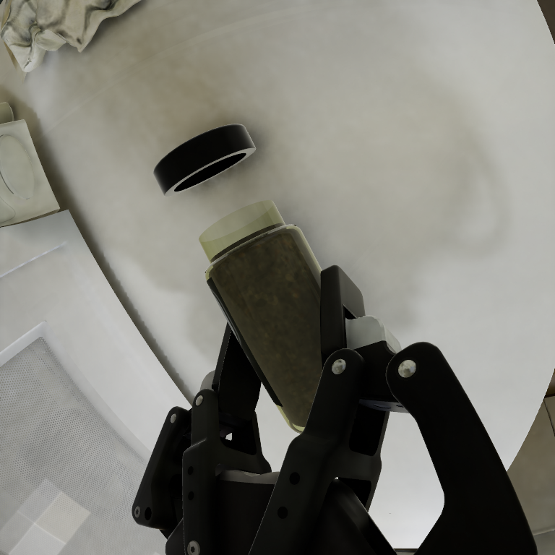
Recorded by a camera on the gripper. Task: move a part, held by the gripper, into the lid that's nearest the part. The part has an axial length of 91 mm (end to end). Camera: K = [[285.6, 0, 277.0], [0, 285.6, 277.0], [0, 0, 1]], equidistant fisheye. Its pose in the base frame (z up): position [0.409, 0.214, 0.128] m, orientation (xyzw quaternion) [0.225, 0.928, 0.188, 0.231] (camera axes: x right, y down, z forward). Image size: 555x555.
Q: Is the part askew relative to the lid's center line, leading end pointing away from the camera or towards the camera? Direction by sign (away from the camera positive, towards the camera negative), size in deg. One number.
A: 15
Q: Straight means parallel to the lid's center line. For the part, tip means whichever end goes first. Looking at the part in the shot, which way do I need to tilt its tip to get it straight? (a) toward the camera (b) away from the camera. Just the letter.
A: a
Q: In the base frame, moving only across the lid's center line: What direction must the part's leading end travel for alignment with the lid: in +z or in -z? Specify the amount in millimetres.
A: -z, 6 mm
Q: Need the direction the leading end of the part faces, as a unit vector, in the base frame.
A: [0.06, -0.97, -0.22]
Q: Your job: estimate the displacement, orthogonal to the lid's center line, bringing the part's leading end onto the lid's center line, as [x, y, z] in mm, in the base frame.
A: [4.2, -0.4, -6.0]
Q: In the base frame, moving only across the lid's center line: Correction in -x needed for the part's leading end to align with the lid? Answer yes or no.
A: No
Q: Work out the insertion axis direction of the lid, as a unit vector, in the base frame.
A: [-0.09, -1.00, 0.01]
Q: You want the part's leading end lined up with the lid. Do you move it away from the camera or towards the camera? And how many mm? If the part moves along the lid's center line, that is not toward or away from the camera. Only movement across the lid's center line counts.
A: Can't tell exactly from this view: somewhere between 4 mm towards and 10 mm away. A closer look or another angle would help.
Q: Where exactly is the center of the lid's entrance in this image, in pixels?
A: [210, 172]
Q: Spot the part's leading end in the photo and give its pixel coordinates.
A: [236, 221]
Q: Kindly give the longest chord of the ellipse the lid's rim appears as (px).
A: 81 px
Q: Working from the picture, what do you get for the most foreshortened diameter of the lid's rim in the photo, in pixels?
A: 11 px
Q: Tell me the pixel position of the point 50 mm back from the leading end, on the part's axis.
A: [292, 329]
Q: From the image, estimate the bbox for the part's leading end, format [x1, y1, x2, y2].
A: [198, 200, 273, 241]
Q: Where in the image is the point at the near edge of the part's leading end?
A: [231, 212]
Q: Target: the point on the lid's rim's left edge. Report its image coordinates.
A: [174, 191]
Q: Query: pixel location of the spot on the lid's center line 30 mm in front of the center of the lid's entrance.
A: [241, 232]
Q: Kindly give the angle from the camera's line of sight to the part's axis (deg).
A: 78 degrees
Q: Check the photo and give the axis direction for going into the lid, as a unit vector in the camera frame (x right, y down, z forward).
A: [-0.44, -0.85, -0.29]
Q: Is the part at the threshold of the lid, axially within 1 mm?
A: No
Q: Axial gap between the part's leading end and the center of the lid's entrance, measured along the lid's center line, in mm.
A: 24 mm
